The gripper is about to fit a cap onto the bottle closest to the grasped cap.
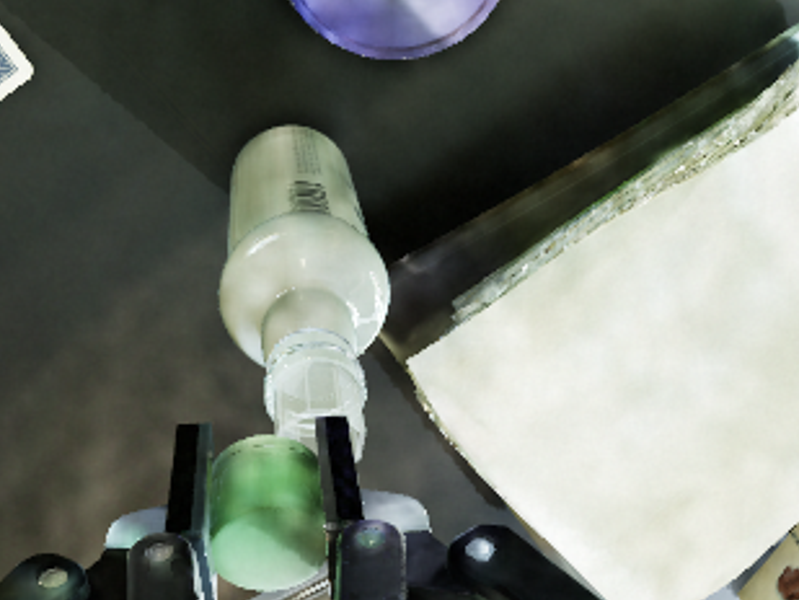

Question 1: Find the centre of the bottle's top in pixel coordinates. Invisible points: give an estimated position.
(320, 444)

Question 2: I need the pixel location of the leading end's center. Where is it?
(266, 479)

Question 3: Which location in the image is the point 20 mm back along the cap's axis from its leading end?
(268, 542)

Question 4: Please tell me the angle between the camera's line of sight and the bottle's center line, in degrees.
39 degrees

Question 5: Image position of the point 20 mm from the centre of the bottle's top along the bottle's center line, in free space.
(326, 503)

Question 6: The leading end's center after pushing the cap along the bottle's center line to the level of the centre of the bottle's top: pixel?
(266, 458)

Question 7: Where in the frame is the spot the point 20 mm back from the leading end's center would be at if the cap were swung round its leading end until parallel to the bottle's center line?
(267, 542)

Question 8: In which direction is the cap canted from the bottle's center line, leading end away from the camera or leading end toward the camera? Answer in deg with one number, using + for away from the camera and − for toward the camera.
0

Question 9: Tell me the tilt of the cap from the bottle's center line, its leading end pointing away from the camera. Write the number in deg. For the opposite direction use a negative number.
0

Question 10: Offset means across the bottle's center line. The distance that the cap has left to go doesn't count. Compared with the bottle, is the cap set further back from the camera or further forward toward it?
Further back

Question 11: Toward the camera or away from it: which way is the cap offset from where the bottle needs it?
Away

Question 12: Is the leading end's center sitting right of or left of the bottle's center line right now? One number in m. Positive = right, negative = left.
-0.0122

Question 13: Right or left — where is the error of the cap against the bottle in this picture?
Left

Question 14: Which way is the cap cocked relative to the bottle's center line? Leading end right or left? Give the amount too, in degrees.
0 degrees
